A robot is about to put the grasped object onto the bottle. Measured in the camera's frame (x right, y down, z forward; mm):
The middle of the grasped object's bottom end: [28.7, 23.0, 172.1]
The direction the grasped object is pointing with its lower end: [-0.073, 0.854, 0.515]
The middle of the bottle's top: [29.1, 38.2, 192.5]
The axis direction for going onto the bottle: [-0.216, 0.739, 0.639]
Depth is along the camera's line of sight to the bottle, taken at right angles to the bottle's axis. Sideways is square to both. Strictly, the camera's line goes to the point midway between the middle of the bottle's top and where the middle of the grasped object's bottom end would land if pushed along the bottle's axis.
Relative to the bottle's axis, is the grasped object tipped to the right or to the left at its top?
Left

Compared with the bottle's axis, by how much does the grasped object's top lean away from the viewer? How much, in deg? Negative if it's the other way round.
5

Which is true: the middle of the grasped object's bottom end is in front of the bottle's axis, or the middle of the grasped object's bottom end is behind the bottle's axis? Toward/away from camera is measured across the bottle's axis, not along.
In front

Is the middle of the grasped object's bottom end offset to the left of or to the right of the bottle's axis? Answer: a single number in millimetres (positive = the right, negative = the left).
-2.7
